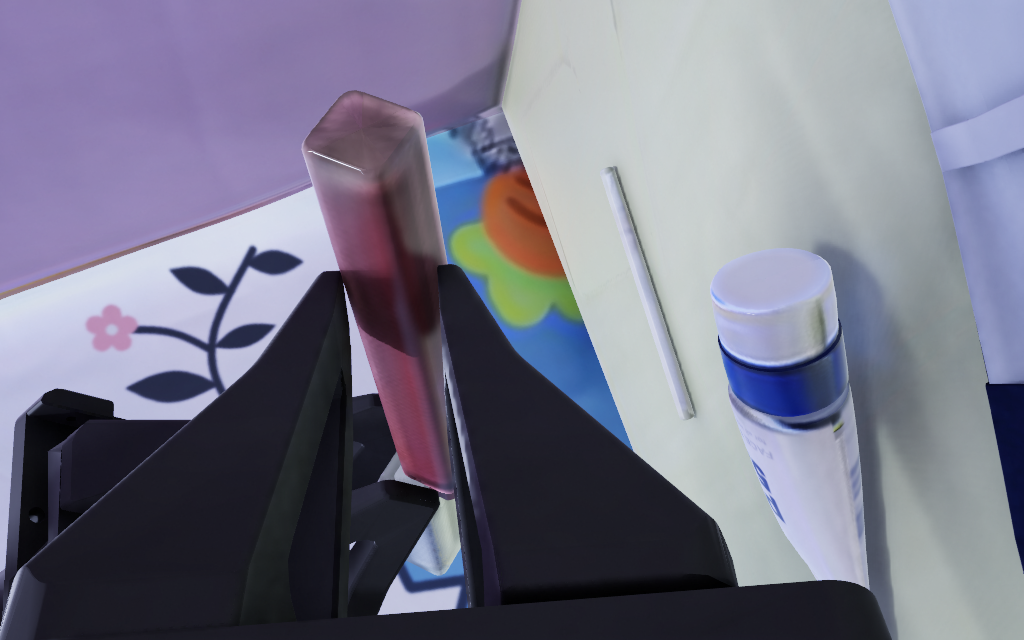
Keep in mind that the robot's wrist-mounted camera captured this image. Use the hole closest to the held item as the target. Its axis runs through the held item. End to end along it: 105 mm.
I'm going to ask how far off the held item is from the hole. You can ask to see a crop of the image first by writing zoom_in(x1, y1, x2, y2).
zoom_in(350, 390, 510, 550)
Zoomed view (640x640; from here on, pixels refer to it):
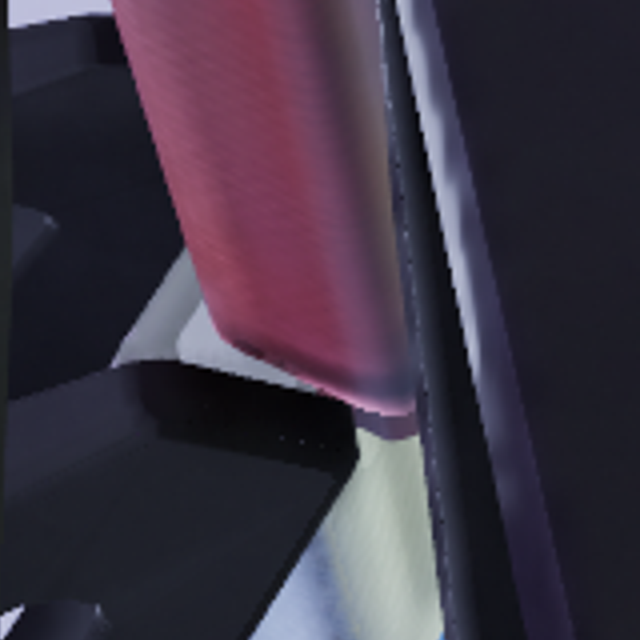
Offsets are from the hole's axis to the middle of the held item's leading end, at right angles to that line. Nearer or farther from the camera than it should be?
nearer
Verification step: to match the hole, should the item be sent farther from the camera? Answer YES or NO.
YES
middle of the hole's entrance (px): (252, 336)
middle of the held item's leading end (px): (387, 376)
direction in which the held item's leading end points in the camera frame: [0.05, 0.53, 0.84]
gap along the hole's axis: 3 mm
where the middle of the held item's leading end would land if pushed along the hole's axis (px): (393, 402)
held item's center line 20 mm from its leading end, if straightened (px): (345, 197)
